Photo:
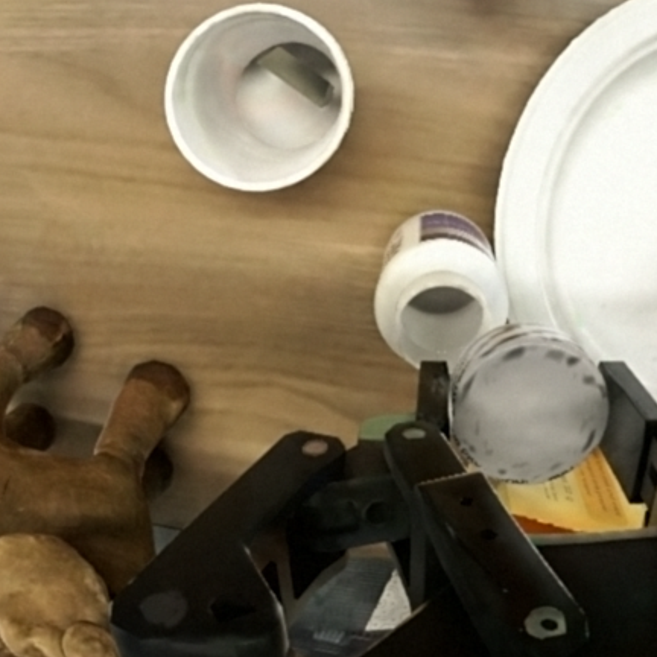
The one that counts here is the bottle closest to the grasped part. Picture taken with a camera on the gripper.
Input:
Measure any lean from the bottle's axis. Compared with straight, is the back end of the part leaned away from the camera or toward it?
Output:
Toward the camera
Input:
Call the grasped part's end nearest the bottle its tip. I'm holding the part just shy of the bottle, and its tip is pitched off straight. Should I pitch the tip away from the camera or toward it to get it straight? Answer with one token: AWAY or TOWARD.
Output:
TOWARD
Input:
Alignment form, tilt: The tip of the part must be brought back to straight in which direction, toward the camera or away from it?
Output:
The tip must be brought back 4.9° toward the camera.
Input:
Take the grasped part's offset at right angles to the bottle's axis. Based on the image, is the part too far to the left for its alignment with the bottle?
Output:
No
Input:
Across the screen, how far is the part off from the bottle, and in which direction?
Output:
18.5 mm to the right
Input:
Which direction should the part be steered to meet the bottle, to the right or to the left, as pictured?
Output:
It should be steered to the left.
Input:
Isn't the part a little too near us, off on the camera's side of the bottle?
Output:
No
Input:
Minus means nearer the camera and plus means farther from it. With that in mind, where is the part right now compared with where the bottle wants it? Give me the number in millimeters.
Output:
+7.7 mm
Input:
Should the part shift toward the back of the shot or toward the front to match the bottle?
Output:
Toward the front
